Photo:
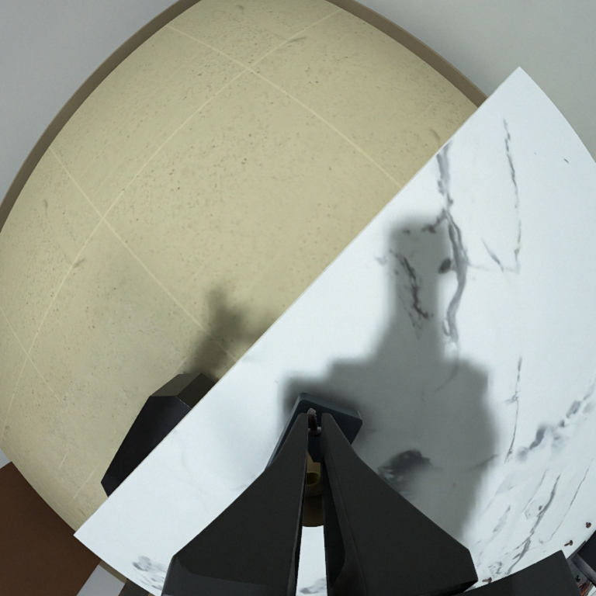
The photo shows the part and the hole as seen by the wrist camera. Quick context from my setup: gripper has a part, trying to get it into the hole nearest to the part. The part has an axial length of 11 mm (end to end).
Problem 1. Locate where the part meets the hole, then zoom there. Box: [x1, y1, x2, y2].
[220, 370, 360, 510]
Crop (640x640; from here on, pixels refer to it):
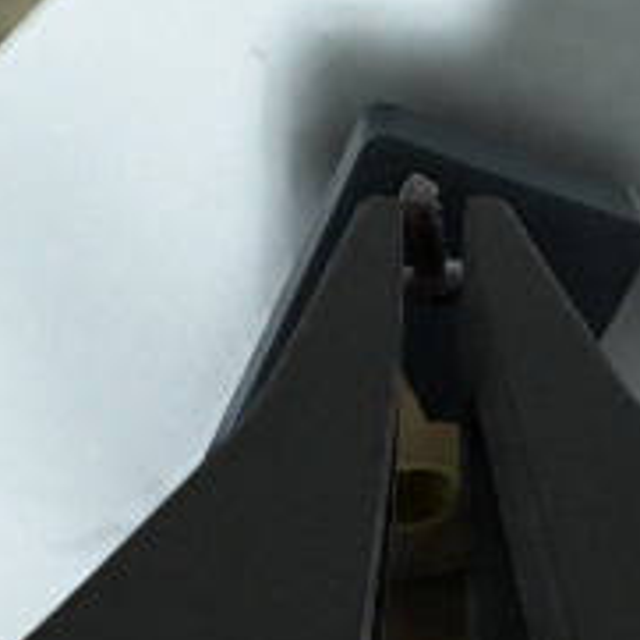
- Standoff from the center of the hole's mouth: 17 mm
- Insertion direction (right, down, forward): [0.13, 0.99, 0.06]
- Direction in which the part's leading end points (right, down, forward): [0.14, 0.99, -0.04]
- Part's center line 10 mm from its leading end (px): [418, 190]
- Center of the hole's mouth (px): [408, 495]
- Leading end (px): [434, 299]
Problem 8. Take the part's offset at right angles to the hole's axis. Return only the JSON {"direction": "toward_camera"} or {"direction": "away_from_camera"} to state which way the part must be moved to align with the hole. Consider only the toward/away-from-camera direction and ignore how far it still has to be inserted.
{"direction": "toward_camera"}
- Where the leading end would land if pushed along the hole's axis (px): [455, 460]
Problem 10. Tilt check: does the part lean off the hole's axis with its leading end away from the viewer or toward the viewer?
Toward
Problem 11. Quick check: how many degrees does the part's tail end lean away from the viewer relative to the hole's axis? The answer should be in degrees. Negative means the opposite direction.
6
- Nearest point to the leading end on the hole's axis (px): [383, 332]
